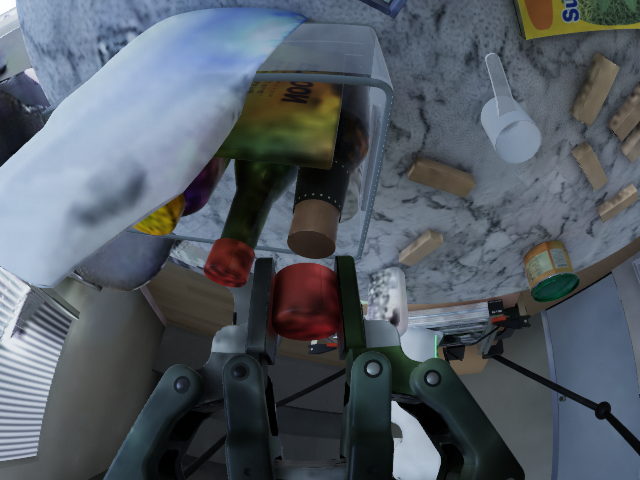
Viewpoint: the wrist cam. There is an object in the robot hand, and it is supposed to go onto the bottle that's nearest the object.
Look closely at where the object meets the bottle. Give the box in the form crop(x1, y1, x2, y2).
crop(220, 180, 380, 340)
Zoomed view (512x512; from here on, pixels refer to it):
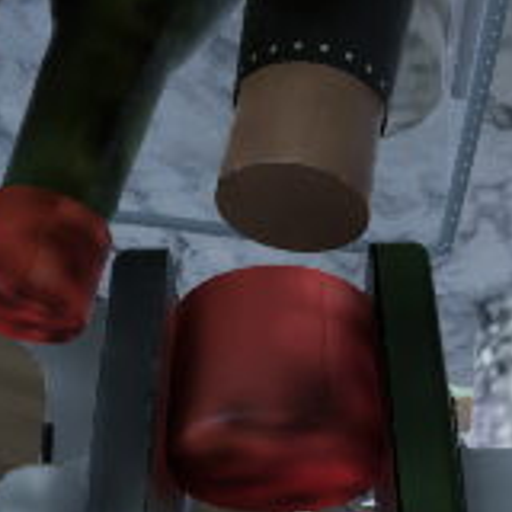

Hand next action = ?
Swing the object's rear end 8° left and 9° away from the camera, pivoting on its leading end. Shift the object 1 mm left. Then push it straight on.

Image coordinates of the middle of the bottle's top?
[291, 211]

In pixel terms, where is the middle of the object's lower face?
[275, 327]

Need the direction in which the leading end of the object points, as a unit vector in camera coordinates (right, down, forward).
[-0.04, -0.73, 0.69]

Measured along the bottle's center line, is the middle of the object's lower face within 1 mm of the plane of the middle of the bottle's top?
No

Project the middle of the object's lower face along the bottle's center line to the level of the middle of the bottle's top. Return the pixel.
[295, 212]

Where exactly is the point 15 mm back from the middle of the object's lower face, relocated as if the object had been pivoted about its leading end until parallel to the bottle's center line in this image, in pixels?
[256, 440]

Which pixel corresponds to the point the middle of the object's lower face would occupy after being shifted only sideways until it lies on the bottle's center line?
[270, 326]
